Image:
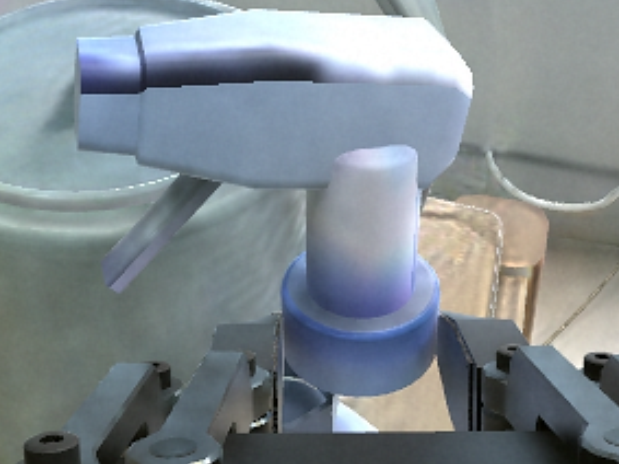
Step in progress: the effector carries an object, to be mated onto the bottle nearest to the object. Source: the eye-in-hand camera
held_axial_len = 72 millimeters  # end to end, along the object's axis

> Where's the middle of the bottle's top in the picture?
(277, 379)
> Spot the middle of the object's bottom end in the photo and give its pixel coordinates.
(359, 341)
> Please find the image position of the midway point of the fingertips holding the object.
(357, 322)
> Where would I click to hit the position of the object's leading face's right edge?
(436, 341)
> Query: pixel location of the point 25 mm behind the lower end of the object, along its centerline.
(361, 247)
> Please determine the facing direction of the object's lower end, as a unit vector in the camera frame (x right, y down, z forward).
[-0.01, 0.82, 0.57]
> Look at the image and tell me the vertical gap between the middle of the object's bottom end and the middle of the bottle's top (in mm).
10.0
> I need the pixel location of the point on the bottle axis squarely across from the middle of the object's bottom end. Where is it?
(276, 347)
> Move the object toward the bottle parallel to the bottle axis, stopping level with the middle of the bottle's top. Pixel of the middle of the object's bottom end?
(358, 373)
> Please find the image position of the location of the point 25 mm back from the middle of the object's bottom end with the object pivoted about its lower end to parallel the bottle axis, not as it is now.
(362, 254)
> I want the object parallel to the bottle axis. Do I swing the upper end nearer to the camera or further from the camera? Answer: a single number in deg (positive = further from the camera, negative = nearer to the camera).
-5
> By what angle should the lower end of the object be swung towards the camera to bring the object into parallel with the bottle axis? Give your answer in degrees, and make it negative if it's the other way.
-5
